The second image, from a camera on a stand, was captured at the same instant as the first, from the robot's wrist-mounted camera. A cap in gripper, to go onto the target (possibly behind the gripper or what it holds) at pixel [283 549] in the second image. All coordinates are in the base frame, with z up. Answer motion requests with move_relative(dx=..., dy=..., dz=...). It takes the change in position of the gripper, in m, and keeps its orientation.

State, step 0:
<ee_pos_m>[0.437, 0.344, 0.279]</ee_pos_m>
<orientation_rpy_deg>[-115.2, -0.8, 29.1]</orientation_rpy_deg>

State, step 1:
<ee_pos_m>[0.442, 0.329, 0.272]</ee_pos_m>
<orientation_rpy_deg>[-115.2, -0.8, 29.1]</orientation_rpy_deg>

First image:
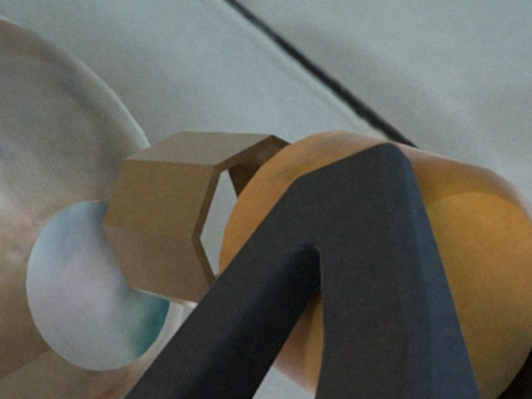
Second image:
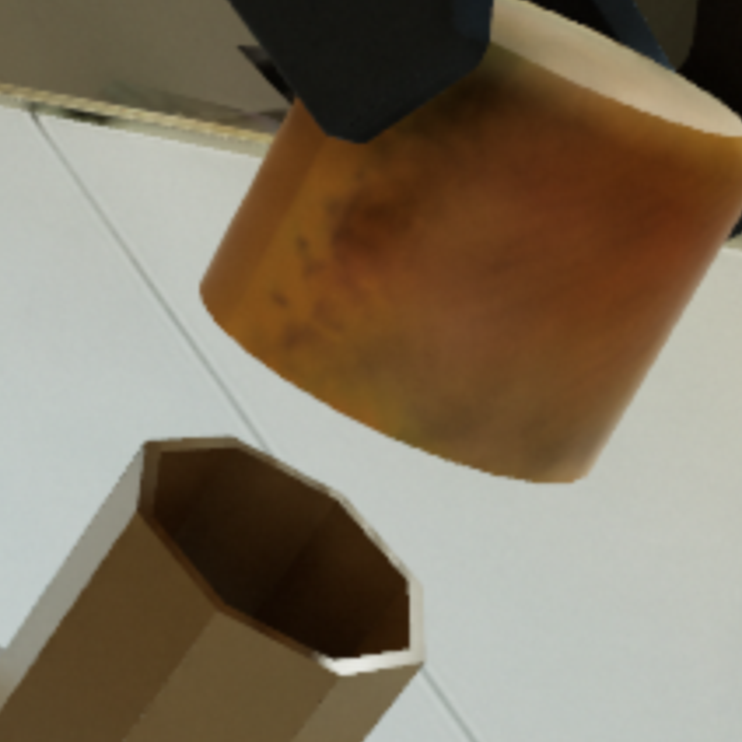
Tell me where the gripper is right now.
[0.442, 0.329, 0.272]
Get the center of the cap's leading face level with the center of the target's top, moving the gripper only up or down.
move_relative(dx=0.000, dy=0.000, dz=-0.017)
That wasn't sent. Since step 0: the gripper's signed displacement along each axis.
[0.005, -0.015, -0.007]
